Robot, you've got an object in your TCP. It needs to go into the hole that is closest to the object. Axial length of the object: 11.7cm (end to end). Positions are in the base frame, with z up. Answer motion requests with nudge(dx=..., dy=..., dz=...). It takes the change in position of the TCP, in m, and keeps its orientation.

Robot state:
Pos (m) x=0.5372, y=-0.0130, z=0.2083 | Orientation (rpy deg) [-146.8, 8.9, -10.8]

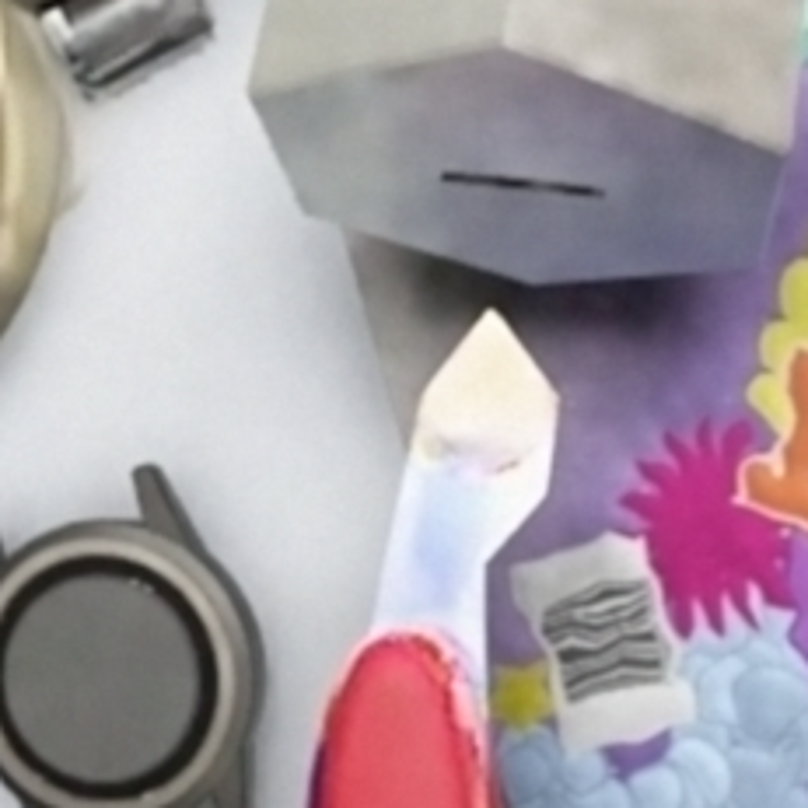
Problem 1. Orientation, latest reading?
[-146.8, 8.9, -10.8]
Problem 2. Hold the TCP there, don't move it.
nudge(dx=0.0000, dy=0.0000, dz=0.0000)
